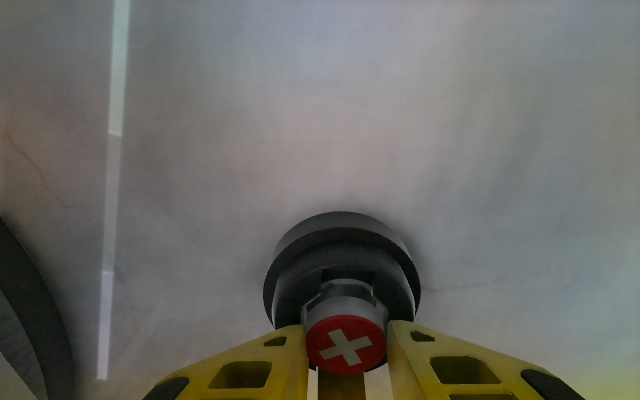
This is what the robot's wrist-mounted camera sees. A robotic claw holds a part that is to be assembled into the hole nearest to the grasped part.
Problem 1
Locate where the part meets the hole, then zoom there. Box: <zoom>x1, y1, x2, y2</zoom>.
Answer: <zoom>210, 200, 410, 400</zoom>
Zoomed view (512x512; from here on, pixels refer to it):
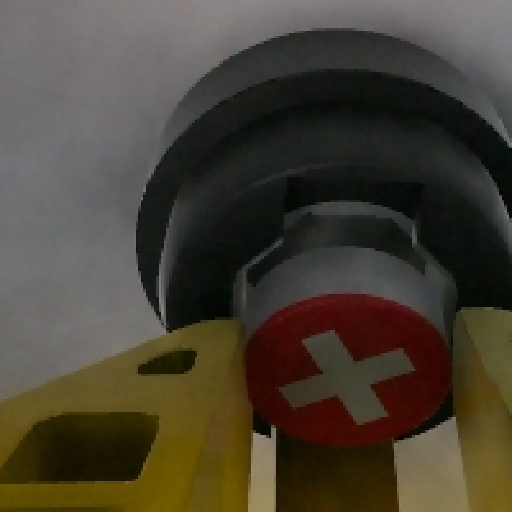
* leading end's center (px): [343, 319]
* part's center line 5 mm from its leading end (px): [344, 355]
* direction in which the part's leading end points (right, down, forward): [0.02, -0.45, 0.89]
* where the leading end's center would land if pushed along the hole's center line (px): [341, 301]

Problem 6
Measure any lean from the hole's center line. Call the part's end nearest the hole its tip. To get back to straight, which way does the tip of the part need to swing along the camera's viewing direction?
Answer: Away from the camera

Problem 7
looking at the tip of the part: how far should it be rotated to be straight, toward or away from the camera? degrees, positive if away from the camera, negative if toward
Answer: +6°

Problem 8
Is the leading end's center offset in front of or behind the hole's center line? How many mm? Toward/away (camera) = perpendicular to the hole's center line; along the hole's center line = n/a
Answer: 0.5 mm in front

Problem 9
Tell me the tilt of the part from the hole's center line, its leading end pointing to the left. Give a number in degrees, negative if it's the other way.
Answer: -2
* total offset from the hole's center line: 0.6 mm
